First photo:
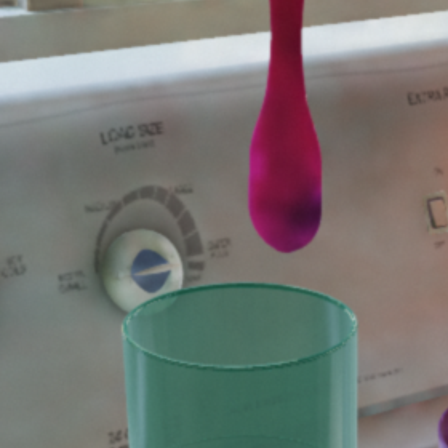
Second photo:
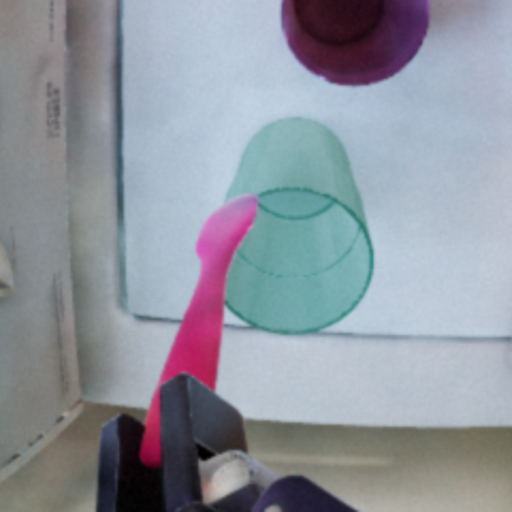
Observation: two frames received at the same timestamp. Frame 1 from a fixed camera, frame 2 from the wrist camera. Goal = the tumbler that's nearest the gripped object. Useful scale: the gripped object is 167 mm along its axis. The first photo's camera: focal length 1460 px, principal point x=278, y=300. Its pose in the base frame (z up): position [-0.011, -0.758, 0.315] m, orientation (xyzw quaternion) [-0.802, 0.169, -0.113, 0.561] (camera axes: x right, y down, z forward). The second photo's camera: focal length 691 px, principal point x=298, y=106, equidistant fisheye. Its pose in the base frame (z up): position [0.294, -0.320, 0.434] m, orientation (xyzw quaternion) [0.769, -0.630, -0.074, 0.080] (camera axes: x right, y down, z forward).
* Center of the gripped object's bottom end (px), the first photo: x=284, y=251
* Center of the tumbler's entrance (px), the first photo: x=239, y=322
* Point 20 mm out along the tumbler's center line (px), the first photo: x=238, y=265
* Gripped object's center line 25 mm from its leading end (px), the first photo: x=284, y=183
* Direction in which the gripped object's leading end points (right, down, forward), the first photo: [0.00, 0.94, 0.35]
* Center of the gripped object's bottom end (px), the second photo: x=232, y=202
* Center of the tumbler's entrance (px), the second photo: x=290, y=264
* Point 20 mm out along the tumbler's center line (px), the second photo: x=289, y=284
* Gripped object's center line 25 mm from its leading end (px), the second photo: x=227, y=223
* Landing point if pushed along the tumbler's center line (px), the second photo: x=235, y=193
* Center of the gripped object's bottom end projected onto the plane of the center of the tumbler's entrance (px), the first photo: x=284, y=281
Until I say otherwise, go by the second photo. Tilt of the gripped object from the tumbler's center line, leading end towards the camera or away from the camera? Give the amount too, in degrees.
0 degrees
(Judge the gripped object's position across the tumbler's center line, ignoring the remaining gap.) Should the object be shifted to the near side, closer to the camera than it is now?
No
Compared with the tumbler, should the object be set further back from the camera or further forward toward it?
Further back
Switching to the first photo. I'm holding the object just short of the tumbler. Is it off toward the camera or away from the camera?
It's off away from the camera.
